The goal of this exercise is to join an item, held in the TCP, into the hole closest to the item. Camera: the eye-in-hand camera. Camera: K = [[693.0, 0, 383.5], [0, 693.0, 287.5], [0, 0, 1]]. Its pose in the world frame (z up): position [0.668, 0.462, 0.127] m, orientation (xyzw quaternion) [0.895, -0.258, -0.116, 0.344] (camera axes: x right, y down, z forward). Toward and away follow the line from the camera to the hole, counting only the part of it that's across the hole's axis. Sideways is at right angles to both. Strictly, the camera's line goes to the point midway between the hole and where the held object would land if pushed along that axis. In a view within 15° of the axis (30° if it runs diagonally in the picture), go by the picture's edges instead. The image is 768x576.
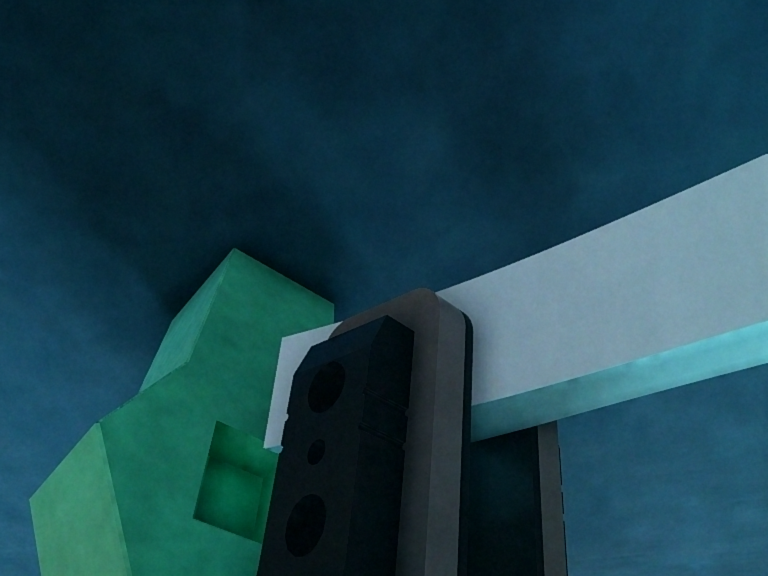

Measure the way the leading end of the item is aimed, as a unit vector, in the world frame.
[-0.97, -0.15, -0.19]

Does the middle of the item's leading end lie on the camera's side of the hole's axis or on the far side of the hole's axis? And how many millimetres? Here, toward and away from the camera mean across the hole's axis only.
1 mm to the camera's side

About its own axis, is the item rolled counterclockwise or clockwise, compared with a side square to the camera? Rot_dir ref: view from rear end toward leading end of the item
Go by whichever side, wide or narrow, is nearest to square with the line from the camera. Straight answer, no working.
Clockwise

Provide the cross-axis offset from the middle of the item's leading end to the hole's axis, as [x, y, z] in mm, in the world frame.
[1.0, -2.9, 1.1]

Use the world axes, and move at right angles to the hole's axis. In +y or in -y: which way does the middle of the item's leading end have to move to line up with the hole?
-y

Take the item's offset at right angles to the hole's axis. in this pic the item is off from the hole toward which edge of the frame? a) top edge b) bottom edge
a

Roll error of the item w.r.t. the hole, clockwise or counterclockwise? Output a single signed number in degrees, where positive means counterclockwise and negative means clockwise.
+8

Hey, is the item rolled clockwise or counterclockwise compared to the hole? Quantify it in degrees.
8° counterclockwise

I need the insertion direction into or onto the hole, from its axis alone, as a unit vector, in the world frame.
[-0.95, -0.32, 0.00]

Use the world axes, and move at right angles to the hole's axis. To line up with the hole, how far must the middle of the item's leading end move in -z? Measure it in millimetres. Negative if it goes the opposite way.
-1

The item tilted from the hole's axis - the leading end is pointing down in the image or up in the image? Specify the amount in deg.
14° up

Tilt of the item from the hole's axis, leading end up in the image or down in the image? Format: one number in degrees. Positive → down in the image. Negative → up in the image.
-14

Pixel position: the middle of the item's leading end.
(311, 407)

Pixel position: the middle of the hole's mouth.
(247, 483)

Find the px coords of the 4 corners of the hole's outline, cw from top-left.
(216, 420), (293, 454), (280, 550), (192, 518)

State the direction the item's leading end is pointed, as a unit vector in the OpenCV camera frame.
[-0.73, 0.34, 0.60]

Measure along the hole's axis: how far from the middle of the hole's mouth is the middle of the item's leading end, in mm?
25 mm

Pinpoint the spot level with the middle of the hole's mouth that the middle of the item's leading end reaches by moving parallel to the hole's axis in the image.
(234, 472)

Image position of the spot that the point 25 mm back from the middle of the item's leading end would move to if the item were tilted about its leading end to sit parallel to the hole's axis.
(409, 326)
